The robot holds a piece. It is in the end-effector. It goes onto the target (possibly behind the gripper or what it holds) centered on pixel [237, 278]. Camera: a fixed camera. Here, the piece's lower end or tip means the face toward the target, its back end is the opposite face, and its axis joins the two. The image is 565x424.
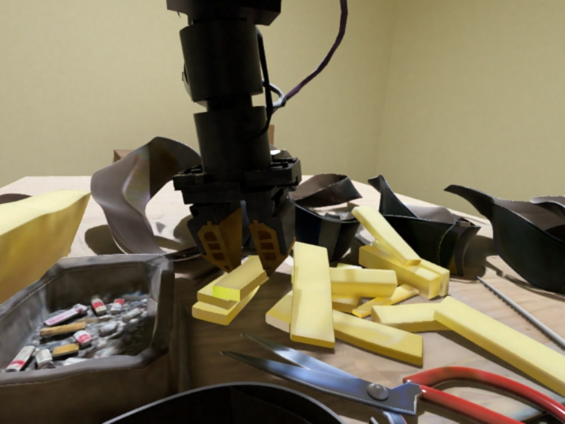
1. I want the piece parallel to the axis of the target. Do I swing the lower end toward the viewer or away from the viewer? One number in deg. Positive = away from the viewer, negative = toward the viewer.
8

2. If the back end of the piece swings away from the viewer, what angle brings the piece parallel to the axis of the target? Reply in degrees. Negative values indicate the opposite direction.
-8

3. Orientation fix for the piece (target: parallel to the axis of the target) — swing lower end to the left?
Yes

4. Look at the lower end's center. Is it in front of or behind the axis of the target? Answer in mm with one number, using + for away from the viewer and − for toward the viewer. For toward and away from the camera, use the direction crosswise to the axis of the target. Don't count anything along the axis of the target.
-18.4

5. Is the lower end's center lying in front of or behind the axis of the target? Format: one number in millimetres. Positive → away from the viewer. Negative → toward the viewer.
-18.4
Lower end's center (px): x=249, y=280
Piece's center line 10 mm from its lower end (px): x=248, y=269
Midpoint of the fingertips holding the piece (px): x=253, y=273
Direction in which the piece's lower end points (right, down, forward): [0.06, 0.99, 0.12]
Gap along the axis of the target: 7.3 mm
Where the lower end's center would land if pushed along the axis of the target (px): x=248, y=287
